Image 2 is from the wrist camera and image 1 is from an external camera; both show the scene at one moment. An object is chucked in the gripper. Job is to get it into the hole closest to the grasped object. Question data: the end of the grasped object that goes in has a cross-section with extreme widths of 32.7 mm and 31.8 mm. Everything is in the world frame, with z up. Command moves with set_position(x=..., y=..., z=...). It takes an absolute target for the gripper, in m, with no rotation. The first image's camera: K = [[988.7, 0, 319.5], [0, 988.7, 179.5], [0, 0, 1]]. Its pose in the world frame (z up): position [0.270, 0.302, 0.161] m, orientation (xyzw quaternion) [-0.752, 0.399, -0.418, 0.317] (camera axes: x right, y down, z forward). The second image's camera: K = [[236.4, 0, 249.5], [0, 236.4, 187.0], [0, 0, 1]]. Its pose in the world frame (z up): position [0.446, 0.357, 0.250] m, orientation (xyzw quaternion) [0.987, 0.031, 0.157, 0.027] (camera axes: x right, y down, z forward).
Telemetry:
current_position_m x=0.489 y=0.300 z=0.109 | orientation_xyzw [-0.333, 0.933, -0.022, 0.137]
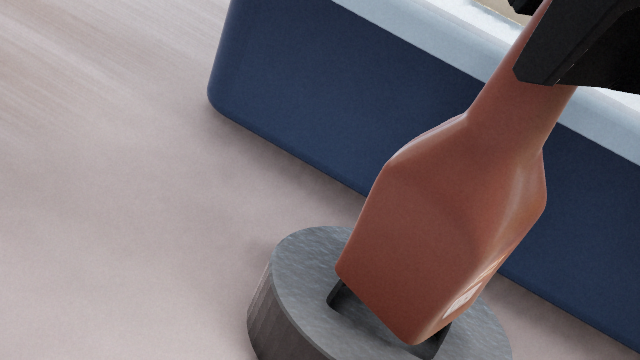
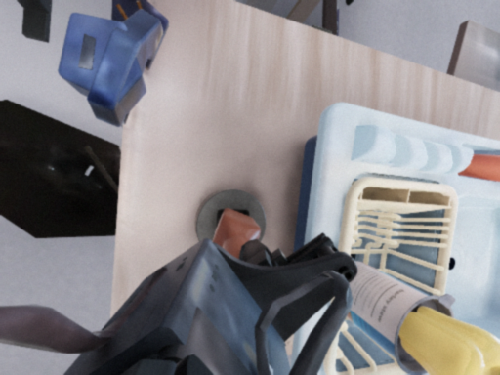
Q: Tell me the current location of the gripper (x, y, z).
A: x=0.489 y=0.300 z=0.109

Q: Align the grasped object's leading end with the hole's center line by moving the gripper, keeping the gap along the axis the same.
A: set_position(x=0.489, y=0.300, z=0.109)

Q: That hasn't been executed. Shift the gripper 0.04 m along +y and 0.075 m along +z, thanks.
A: set_position(x=0.489, y=0.340, z=0.184)
